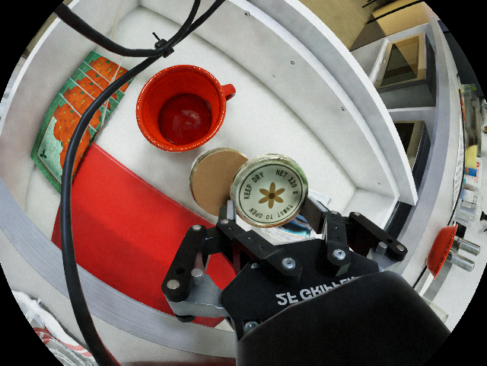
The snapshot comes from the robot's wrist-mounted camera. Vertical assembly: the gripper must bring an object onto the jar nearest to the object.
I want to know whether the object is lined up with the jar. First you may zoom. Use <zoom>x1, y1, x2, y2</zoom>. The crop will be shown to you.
<zoom>140, 70, 360, 290</zoom>
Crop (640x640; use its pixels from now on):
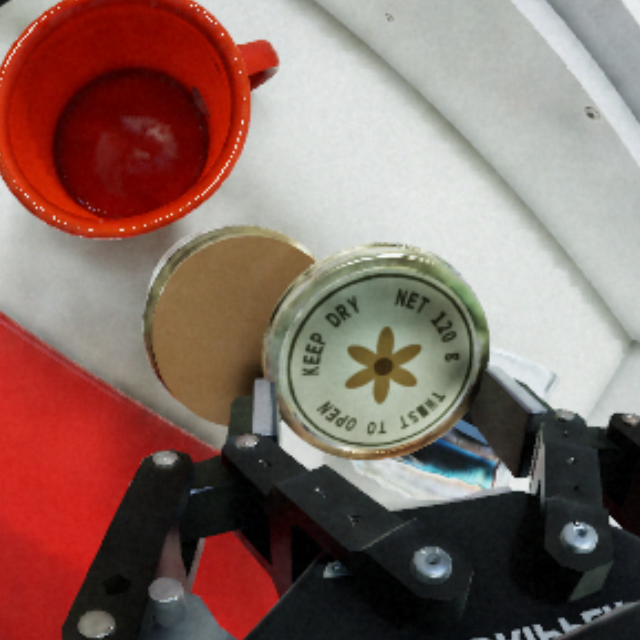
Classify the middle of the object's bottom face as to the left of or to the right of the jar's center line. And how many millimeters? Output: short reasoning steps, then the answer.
Leading end at (377, 355), jar at (251, 335)
Gap along the axis ≈ 21.5 mm
Pushed straight on, it lands at (353, 341)
Its miss has a component of 103.3 px right
Scale that way ≈ 2.78 px/mm
Offset = 103.3 / 2.78 = 37.2 mm
Answer: 37.2 mm right
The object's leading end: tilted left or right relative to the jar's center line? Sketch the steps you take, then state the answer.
Leading end at (377, 355)
10 mm back along its center line: (384, 369)
If it were straight, that would be at (390, 363)
The difference has a component of 5.5 px left
At about 3.0 px/mm, that's 5.5 / 3.0 = 1.8 mm
Its back end leans asin(1.8 / 10) = 10° that way, so its leading end points right
Answer: right
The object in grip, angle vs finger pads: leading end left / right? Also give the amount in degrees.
0°
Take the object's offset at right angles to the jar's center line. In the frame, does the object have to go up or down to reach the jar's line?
It has to go up in the frame.
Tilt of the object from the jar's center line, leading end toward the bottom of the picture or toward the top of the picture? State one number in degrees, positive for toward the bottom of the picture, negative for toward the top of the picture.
-11
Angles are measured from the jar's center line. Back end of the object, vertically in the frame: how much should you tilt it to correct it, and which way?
11°, up
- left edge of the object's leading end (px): (261, 353)
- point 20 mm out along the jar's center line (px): (262, 348)
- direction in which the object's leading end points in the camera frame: [-0.07, -0.38, 0.92]
